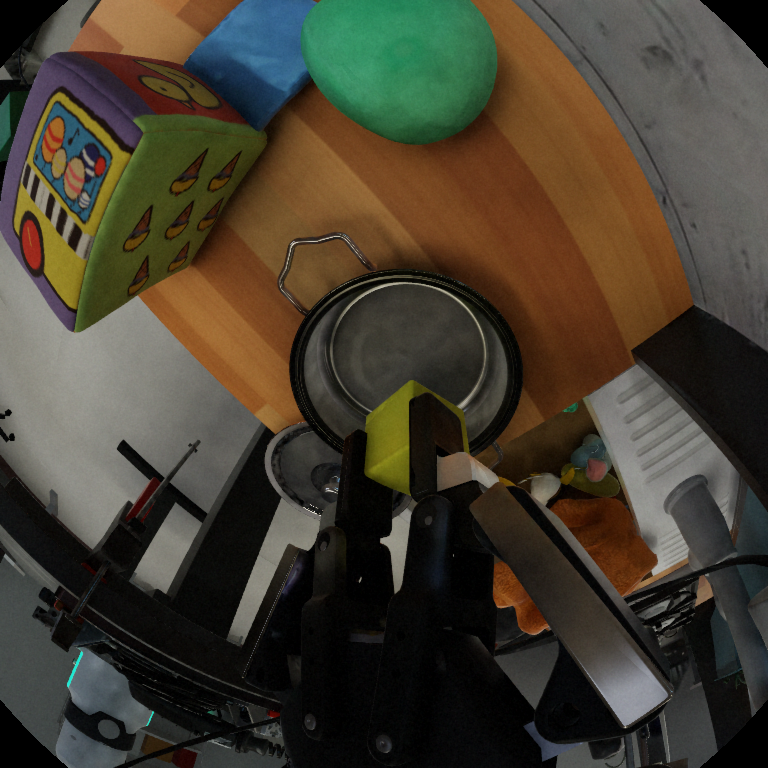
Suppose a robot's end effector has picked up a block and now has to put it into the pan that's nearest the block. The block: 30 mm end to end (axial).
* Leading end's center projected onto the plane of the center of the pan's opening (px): (415, 402)
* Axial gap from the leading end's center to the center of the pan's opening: 7.5 mm
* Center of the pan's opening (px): (404, 389)
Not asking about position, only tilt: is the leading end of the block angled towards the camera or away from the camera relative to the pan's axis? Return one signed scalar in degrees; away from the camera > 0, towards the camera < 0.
-14.6
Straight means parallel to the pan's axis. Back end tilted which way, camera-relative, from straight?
Away from the camera.
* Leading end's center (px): (414, 412)
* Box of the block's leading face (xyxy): [365, 376, 464, 441]
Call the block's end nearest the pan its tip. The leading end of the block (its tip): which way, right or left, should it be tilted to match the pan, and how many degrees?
Right, 4.7°
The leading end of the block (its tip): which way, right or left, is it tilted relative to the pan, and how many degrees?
Left, 4.7°
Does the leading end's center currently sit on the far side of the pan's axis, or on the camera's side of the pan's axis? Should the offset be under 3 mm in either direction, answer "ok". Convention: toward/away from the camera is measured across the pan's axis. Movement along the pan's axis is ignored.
Far side
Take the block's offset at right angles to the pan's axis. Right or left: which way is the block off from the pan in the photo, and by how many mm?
Right, 5.3 mm
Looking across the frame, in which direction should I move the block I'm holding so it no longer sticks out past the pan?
To the left.
